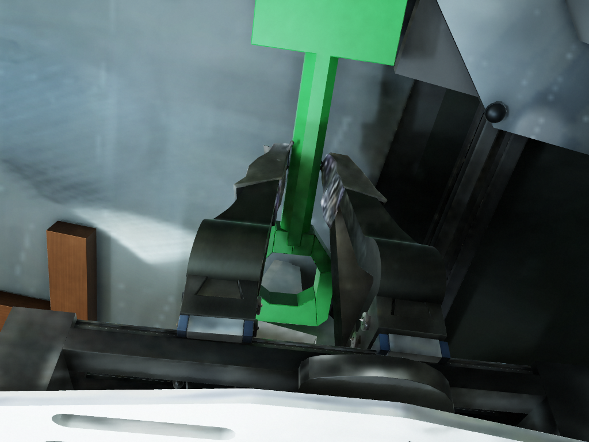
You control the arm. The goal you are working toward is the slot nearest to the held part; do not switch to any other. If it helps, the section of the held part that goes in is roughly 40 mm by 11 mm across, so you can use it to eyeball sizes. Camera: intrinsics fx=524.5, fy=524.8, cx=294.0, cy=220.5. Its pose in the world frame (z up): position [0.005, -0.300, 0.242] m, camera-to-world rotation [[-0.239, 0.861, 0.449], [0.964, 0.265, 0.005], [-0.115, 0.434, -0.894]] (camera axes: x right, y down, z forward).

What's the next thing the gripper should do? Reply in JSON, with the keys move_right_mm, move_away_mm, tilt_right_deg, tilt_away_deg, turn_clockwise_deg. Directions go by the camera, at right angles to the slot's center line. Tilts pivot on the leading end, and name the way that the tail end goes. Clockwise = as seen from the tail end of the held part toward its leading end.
{"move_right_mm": -2.7, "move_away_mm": -7.4, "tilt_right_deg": 6, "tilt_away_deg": -5, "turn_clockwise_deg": 9}

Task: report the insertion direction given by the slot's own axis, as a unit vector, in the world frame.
[1.00, 0.00, 0.00]

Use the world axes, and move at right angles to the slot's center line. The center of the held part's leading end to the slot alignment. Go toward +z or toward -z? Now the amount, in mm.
+z, 7 mm

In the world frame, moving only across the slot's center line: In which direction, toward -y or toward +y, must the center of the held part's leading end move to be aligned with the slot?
-y

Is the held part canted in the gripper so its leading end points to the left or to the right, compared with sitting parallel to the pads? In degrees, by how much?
0°

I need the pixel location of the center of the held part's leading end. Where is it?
(280,316)

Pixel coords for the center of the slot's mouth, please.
(269,332)

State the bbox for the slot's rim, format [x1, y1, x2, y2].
[219, 311, 316, 354]

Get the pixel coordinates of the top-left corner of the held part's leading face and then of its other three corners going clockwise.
(241,306), (318,313), (320,327), (240,319)

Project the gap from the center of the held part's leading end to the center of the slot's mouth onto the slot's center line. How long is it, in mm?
4 mm

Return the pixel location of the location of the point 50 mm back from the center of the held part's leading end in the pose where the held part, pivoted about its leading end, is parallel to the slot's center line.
(309,218)

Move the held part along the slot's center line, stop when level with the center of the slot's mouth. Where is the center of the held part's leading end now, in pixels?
(278,324)
